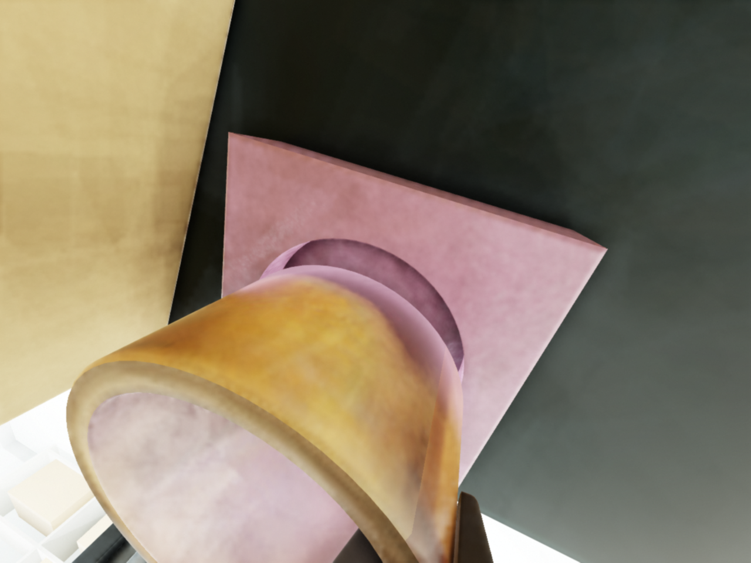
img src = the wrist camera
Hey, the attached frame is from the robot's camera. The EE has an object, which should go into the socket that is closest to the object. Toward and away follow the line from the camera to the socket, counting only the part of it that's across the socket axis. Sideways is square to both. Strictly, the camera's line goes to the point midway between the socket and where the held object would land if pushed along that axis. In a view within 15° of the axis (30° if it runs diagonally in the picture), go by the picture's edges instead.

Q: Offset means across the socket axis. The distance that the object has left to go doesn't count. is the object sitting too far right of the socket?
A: yes
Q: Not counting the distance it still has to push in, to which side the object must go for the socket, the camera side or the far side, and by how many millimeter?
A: To the camera side, 3 mm.
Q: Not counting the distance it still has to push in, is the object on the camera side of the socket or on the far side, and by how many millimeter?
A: On the far side, 3 mm.
